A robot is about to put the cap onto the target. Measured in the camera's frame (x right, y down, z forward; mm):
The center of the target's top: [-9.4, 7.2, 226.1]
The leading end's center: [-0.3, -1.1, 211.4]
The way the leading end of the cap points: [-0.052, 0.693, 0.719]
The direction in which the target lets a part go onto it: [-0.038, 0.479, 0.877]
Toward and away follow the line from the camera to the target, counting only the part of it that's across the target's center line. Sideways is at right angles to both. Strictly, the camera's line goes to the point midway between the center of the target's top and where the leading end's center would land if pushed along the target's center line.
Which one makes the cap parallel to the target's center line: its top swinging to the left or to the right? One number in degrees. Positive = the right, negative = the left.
-1
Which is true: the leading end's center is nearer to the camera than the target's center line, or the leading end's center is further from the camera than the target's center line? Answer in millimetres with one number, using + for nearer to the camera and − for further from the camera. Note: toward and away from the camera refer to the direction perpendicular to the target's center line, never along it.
-0.5
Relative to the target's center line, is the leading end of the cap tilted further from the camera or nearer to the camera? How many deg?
nearer, 15 degrees
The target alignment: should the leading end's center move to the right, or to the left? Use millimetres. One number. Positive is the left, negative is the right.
8.4
